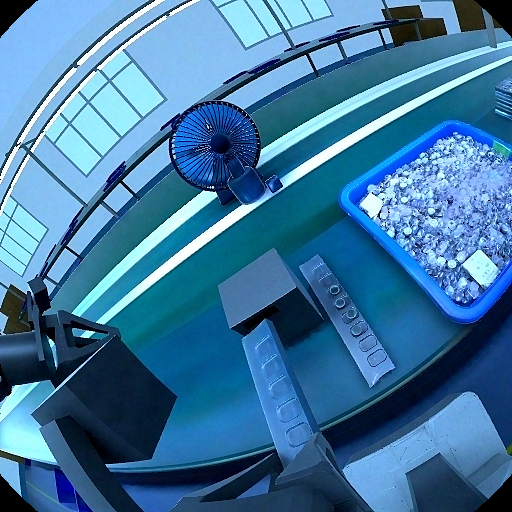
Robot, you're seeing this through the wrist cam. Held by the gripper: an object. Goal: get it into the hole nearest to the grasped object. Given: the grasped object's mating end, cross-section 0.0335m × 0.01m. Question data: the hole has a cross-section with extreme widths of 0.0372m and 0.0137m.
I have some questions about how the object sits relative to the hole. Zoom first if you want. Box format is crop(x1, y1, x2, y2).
crop(150, 270, 340, 460)
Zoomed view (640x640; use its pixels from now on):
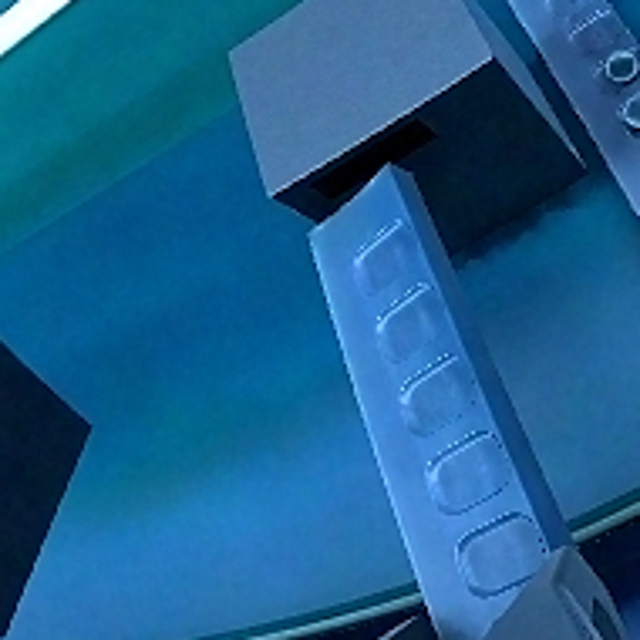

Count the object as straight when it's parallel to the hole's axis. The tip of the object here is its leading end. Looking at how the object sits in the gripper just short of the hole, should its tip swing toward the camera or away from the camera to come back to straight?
Its tip should swing 8° toward the camera.

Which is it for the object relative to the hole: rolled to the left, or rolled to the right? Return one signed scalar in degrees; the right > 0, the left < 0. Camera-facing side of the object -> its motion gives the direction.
-13

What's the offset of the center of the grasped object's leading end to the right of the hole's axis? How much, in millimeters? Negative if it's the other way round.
-8.0

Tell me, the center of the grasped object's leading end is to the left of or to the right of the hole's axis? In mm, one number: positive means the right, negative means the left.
-8.0

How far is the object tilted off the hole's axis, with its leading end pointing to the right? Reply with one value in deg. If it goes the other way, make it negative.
1

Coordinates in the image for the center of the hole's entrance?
[372, 161]

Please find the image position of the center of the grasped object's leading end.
[358, 203]

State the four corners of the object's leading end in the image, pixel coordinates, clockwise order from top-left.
[306, 232], [387, 161], [412, 172], [331, 241]

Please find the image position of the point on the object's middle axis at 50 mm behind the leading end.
[414, 357]

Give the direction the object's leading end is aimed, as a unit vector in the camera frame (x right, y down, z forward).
[-0.26, -0.53, 0.80]

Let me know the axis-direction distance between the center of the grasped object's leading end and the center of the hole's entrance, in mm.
11.1 mm

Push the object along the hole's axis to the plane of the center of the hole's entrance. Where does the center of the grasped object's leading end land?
[346, 171]

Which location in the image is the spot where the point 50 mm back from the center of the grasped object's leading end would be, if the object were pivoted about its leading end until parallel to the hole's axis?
[420, 365]
